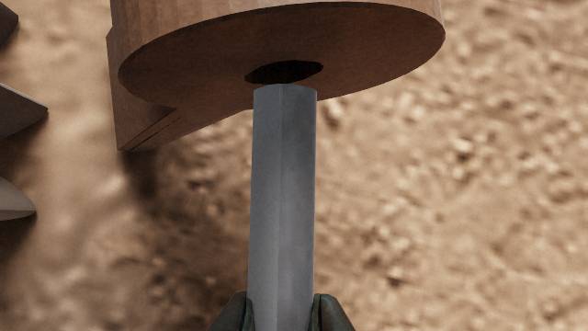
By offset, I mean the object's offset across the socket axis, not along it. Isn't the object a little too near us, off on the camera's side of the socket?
Yes

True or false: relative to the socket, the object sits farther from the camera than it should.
False

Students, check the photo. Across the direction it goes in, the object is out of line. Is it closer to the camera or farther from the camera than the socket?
Closer

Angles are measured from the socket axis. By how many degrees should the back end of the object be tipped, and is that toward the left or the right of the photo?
9°, toward the right.

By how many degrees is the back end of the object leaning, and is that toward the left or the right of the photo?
9°, toward the left.

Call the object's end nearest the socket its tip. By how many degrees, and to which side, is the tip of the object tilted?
9° to the right
